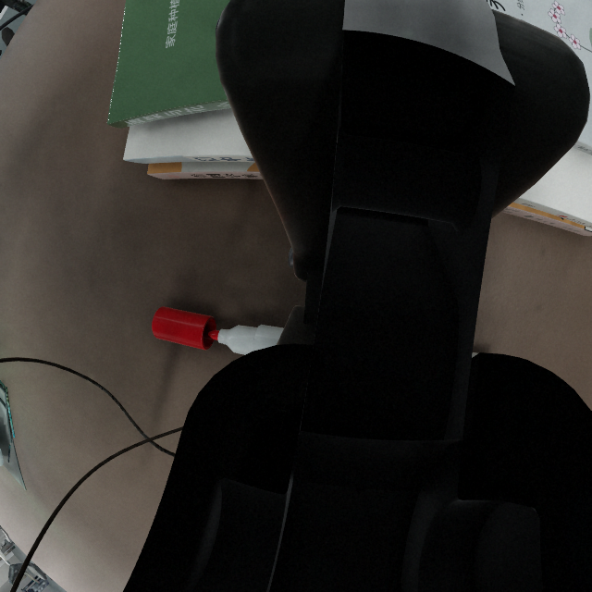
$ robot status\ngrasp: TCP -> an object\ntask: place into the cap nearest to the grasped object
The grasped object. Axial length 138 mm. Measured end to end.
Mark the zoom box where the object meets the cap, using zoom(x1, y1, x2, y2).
zoom(180, 280, 280, 380)
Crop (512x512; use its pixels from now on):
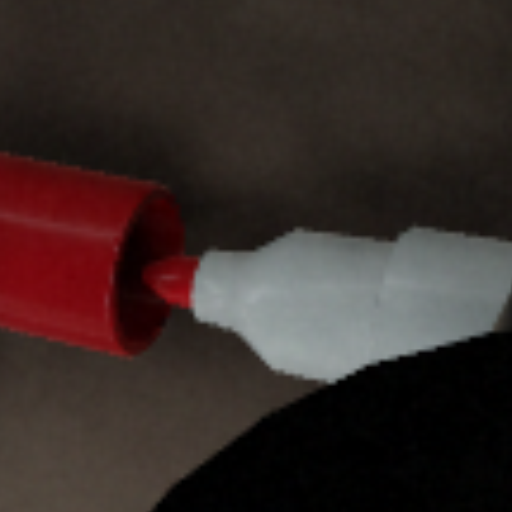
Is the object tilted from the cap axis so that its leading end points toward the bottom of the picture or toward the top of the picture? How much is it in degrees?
down, 1°
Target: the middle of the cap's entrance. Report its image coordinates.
[149, 271]
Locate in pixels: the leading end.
[146, 273]
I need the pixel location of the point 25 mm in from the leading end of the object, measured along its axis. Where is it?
[405, 320]
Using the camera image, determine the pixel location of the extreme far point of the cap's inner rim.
[176, 277]
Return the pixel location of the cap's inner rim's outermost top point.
[163, 200]
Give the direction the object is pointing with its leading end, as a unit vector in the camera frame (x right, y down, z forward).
[-0.98, -0.13, 0.14]
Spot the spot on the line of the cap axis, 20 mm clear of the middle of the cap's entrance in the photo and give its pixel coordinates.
[347, 312]
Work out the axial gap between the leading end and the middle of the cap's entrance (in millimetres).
1 mm
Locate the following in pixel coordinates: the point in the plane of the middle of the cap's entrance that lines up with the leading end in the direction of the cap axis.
[133, 271]
